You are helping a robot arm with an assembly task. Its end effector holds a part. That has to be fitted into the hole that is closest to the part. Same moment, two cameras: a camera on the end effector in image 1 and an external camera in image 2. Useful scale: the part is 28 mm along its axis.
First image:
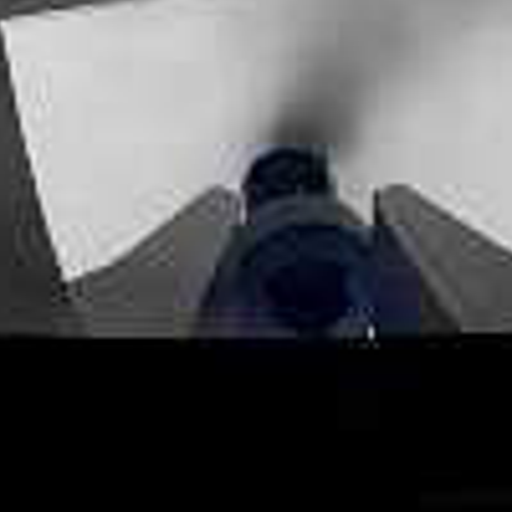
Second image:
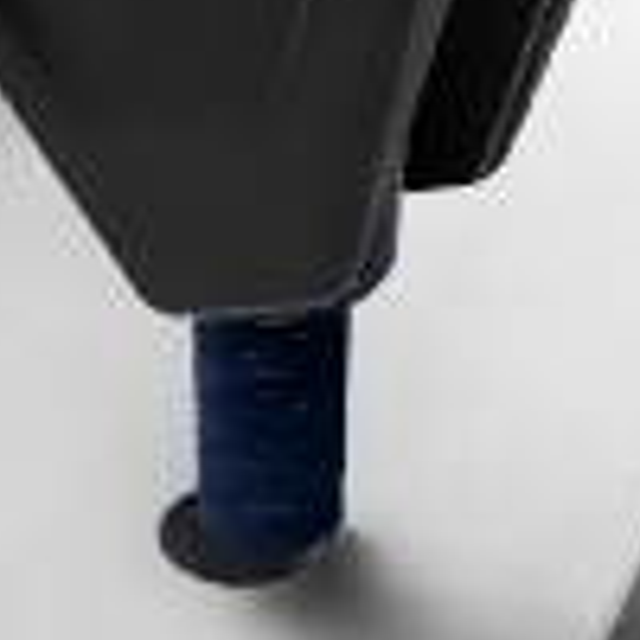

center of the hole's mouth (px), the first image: [291, 193]
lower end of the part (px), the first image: [284, 185]
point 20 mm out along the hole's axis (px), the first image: [303, 273]
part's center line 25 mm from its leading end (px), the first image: [306, 280]
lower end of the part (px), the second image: [271, 511]
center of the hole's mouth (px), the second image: [241, 531]
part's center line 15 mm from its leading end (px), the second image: [272, 317]
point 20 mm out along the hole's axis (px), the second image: [235, 260]
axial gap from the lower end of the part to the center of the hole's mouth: 2 mm
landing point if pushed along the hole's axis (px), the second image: [271, 534]
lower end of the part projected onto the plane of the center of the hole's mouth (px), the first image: [283, 179]
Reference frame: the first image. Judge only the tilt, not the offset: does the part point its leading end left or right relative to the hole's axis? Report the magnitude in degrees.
left, 1°
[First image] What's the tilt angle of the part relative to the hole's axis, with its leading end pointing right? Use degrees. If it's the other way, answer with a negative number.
-1
